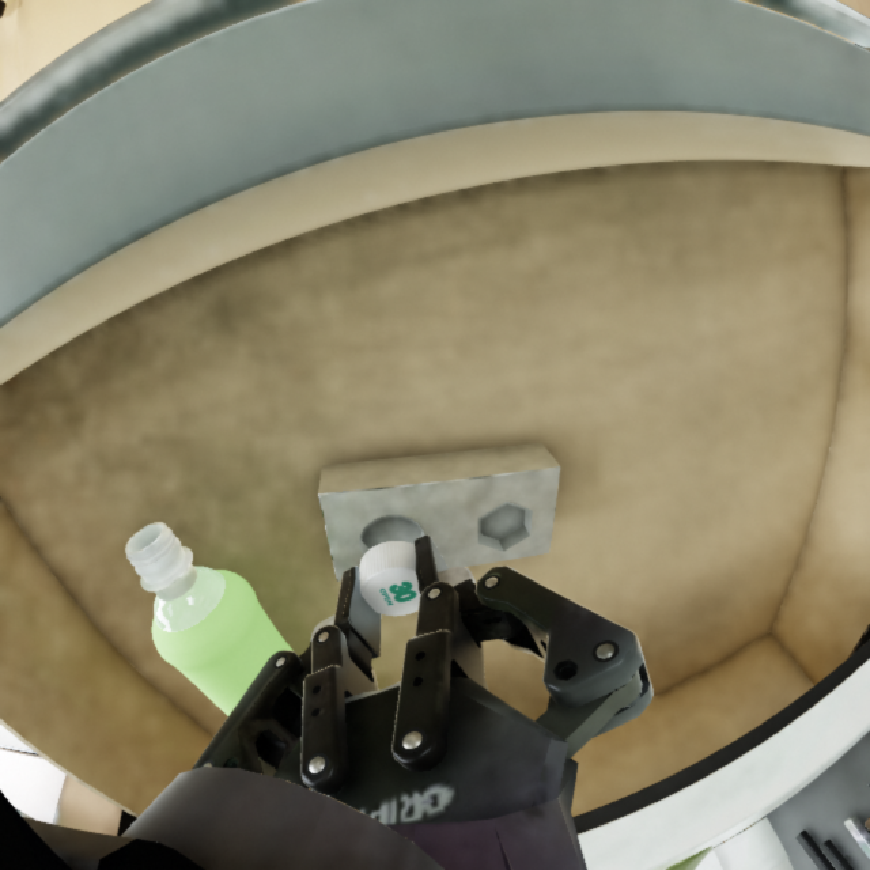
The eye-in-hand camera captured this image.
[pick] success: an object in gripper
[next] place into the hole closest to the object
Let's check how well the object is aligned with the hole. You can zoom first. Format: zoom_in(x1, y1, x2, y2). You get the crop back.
zoom_in(300, 470, 460, 630)
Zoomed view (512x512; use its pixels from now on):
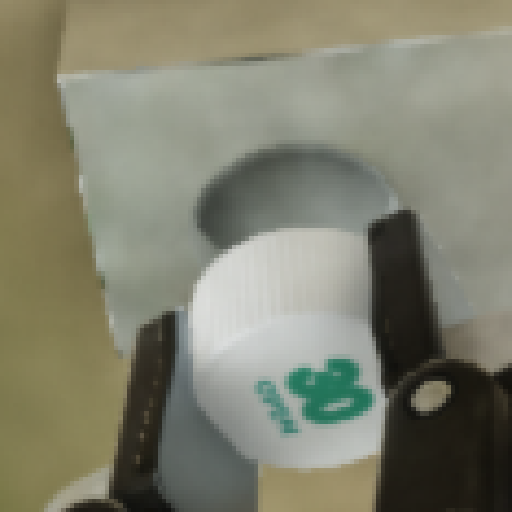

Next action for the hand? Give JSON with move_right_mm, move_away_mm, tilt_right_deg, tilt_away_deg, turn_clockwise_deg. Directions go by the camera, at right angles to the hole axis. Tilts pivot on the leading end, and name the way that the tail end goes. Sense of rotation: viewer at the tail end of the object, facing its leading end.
{"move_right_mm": 0.3, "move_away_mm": 4.0, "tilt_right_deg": 0, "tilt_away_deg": -2, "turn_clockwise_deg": 0}

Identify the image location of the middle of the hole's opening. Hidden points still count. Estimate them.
(295, 230)

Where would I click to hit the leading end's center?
(303, 310)

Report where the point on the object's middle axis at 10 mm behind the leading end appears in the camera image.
(309, 364)

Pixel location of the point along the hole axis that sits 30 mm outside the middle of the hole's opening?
(313, 371)

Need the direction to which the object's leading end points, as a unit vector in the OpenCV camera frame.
[-0.15, -0.45, 0.88]

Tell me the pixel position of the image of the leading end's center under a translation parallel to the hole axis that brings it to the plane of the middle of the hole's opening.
(291, 209)

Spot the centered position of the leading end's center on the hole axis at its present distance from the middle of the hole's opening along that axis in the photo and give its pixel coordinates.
(308, 332)
